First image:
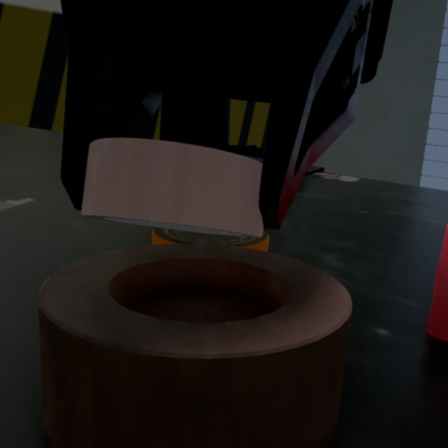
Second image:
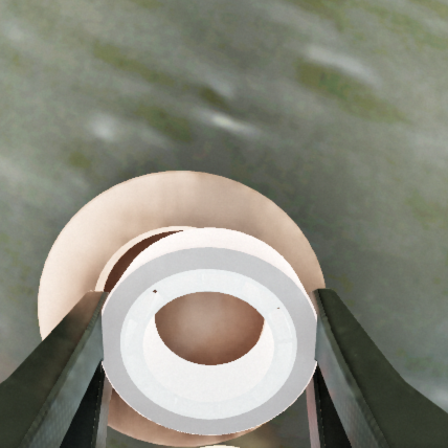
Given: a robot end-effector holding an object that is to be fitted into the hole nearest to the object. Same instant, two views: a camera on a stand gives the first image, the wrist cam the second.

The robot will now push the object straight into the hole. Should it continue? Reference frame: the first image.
No. Swing the object's back end 5 deg to the left and 17 deg toward the viewer, pivoting on its leading end. Shift the object 7.4 mm to the right and 2.4 mm toward the viewer. Then push it straight in.
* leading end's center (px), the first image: [174, 227]
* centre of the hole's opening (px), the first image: [202, 285]
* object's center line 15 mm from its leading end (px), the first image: [181, 167]
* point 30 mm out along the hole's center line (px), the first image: [207, 168]
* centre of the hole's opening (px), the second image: [180, 311]
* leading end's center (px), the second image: [210, 318]
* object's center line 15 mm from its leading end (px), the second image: [208, 345]
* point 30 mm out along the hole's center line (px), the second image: [170, 319]
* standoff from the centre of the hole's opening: 14.4 mm
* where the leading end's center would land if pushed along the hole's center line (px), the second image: [210, 314]
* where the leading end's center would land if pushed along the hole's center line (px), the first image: [173, 281]
